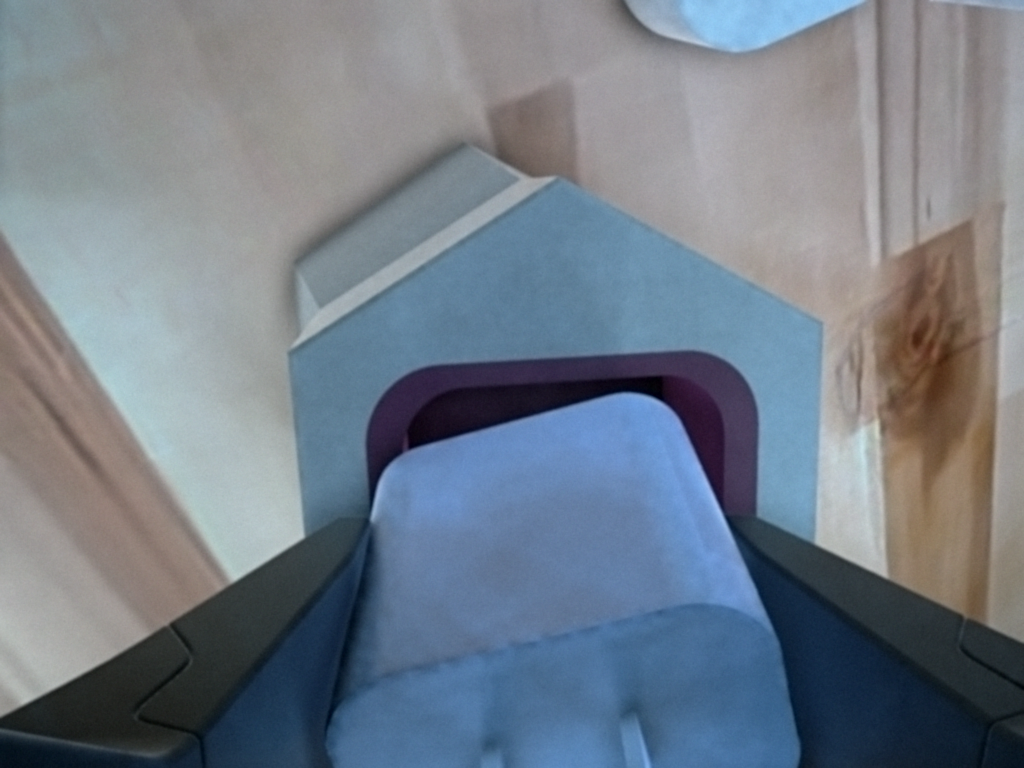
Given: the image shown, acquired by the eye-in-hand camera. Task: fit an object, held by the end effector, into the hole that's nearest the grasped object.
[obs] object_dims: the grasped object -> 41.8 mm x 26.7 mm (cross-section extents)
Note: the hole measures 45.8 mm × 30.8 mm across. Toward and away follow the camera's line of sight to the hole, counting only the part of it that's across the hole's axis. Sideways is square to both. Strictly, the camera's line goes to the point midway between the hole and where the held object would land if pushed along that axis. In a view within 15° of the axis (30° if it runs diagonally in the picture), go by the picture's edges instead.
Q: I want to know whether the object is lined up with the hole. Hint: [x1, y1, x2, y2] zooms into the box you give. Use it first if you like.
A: [190, 148, 810, 768]
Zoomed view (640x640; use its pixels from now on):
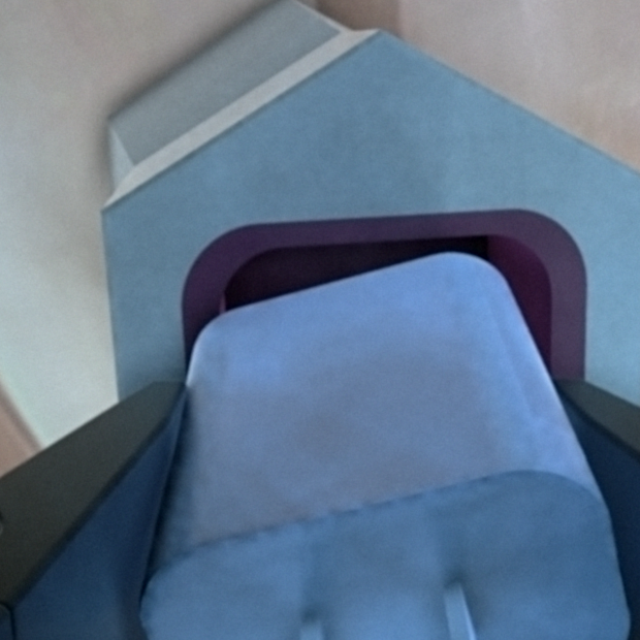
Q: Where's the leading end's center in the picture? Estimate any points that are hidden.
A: (361, 369)
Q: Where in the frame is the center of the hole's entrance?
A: (389, 349)
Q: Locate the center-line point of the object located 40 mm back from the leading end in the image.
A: (385, 601)
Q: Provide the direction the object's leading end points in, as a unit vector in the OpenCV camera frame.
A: [-0.03, -0.40, 0.91]
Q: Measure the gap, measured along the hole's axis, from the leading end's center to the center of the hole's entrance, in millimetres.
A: 6.6 mm
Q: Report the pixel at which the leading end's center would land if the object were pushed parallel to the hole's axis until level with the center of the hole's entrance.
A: (355, 352)
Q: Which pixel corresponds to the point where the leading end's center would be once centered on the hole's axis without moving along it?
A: (398, 366)
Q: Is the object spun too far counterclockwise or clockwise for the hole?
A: Counterclockwise
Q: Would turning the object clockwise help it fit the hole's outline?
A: Yes.
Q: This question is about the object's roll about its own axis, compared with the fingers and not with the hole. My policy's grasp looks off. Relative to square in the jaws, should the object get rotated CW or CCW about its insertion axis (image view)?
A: CW
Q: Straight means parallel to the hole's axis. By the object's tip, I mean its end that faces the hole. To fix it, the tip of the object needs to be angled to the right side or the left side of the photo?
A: It needs to be angled to the left side.
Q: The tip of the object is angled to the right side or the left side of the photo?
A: It is angled to the right side.
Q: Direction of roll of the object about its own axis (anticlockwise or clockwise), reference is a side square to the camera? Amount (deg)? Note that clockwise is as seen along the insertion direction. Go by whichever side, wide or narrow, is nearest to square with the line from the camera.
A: Anticlockwise, 10°
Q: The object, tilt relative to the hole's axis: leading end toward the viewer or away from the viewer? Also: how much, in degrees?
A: Toward, 9°
